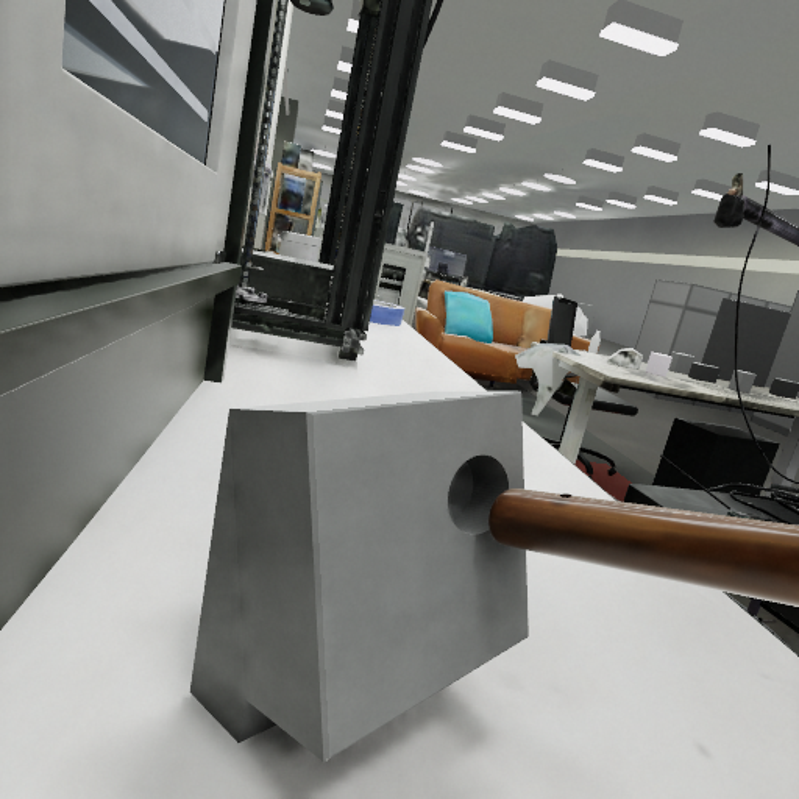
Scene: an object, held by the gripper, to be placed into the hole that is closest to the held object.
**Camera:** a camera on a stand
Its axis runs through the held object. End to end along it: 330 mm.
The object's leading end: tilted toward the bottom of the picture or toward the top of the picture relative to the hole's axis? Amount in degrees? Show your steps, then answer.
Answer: Leading end at [503, 515]
50 mm back along its center line: [760, 560]
If it were straight, that would be at [755, 563]
The difference has a component of 4.6 px toward the top of the picture
At about 6.22 px/mm, that's 4.6 / 6.22 = 0.7 mm
Its rear end leans asin(0.7 / 50) = 1° that way, so its leading end points toward the bottom of the picture
=> 1° down

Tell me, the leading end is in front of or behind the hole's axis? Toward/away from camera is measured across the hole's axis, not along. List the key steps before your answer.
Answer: Leading end at [503, 515], hole at [480, 494]
Gap along the axis ≈ 2.3 mm
Pushed straight in, it lands at [495, 513]
Its miss has a component of 17.8 px away from the viewer
Scale that way ≈ 2.72 px/mm
Offset = 17.8 / 2.72 = 6.5 mm
=> behind

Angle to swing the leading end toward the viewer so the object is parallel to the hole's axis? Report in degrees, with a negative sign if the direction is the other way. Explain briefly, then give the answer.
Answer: Leading end at [503, 515]
50 mm back along its center line: [760, 560]
If it were straight, that would be at [755, 563]
The difference has a component of 4.9 px away from the viewer
At about 1.77 px/mm, that's 4.9 / 1.77 = 2.8 mm
Its rear end leans asin(2.8 / 50) = 3° that way, so its leading end points toward the viewer
=> -3
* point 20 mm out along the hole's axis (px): [560, 507]
